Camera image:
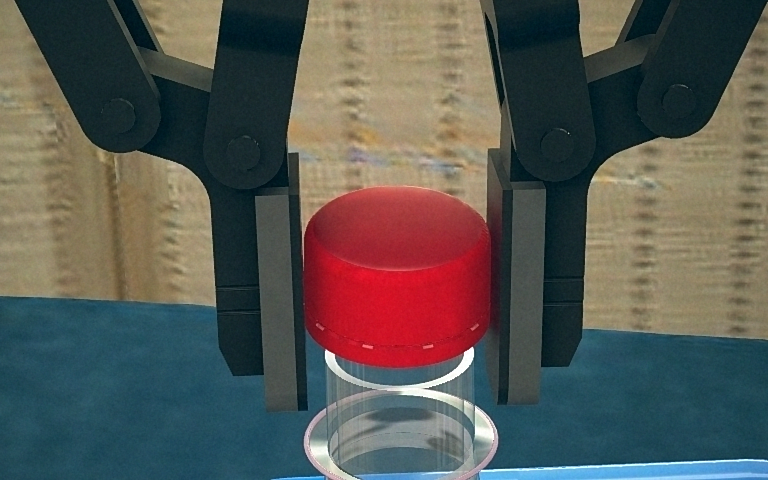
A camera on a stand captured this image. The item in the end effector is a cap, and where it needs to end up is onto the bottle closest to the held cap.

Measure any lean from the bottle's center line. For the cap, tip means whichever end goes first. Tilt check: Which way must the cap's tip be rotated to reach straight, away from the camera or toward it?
The tip must be rotated 5° toward the camera.
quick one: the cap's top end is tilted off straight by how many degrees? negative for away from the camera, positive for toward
+5°
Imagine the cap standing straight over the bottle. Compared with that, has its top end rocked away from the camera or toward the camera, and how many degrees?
Toward the camera, 5 degrees.
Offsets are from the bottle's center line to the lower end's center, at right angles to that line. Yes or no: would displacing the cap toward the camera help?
No
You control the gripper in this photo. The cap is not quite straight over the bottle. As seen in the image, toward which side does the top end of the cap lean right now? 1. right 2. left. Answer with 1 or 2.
1
